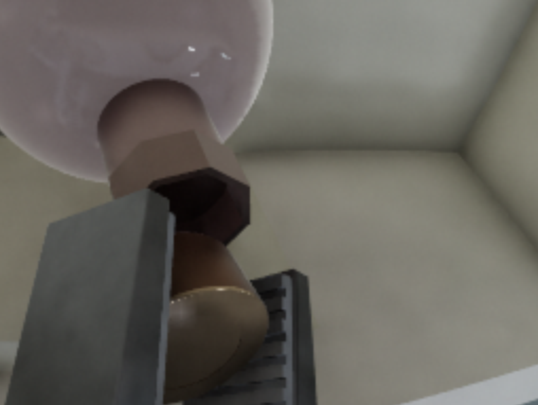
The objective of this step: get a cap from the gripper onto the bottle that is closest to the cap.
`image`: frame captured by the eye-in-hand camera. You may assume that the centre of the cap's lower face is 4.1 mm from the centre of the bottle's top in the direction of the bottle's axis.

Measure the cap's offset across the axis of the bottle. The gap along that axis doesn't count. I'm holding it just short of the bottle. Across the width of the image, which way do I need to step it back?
To the right.
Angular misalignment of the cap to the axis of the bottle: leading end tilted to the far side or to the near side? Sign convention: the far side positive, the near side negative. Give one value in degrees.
3
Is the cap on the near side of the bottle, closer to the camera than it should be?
No
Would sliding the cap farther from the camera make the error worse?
Yes
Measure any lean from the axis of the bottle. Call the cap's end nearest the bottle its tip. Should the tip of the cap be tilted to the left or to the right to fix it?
The tip should be tilted to the right.
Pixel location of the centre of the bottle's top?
(186, 221)
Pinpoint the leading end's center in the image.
(158, 293)
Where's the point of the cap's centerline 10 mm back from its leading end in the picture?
(178, 334)
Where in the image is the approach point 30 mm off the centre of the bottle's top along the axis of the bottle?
(242, 368)
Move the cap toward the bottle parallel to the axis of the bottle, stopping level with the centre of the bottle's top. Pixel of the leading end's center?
(153, 276)
